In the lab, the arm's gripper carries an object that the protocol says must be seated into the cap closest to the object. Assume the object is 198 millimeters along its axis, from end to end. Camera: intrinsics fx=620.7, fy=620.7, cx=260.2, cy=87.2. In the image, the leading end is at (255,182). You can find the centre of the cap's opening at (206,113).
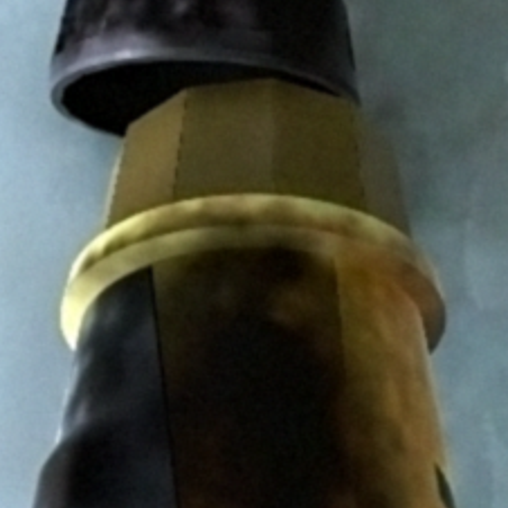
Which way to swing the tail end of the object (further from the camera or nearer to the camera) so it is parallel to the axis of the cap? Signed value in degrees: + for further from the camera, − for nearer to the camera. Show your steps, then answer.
If it were straight, the object would be seen about 79° from end-on
It's seen about 51° from end-on
Its tail end leans 79 - 51 = 28° nearer to the camera, so its leading end points further from the camera
Final answer: 28
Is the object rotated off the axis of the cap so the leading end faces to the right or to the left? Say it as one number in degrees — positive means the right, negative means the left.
1
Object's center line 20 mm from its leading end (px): (254,295)
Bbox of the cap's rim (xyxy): [61, 61, 346, 148]
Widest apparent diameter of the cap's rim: 285 px
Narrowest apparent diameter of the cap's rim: 86 px
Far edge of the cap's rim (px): (209,148)
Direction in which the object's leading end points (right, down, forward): [0.00, -0.67, 0.74]
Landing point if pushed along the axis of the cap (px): (256,114)
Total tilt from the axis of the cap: 28°
